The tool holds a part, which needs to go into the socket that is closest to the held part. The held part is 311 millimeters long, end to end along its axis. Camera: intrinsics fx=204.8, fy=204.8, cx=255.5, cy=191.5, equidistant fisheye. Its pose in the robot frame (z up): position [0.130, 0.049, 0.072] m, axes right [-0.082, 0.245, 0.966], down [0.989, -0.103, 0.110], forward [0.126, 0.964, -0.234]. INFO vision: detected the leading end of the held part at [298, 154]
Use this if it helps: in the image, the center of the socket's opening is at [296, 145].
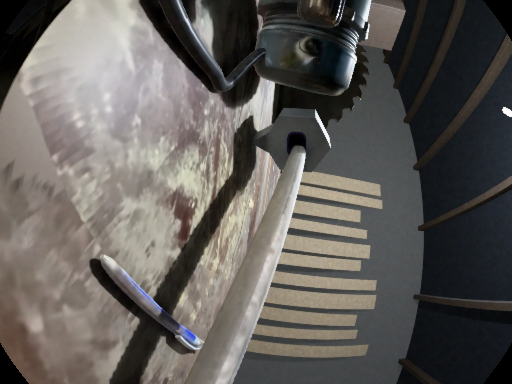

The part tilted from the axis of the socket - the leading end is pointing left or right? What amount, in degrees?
4 deg right
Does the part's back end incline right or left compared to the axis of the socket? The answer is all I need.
left
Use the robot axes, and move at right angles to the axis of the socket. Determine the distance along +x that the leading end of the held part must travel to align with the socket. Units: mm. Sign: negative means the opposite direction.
-9.8
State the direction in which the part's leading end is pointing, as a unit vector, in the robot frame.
[-0.51, 0.86, 0.07]
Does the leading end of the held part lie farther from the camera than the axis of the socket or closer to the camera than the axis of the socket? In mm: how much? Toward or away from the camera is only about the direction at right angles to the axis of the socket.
10.8 mm farther
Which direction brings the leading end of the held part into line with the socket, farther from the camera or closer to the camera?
closer
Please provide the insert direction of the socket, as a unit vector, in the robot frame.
[-0.50, 0.87, 0.00]
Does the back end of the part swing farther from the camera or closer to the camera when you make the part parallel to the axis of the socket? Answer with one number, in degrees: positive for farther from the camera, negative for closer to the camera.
-1
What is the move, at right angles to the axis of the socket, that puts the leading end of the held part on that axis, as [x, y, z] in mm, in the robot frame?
[-9.8, -5.6, -3.3]
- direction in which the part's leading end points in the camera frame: [0.31, -0.59, 0.75]
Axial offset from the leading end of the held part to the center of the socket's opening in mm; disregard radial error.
Hard to tell at this size: roughly 0 to 7 mm. A closer look would settle it.
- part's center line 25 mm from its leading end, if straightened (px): [296, 164]
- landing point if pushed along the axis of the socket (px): [298, 154]
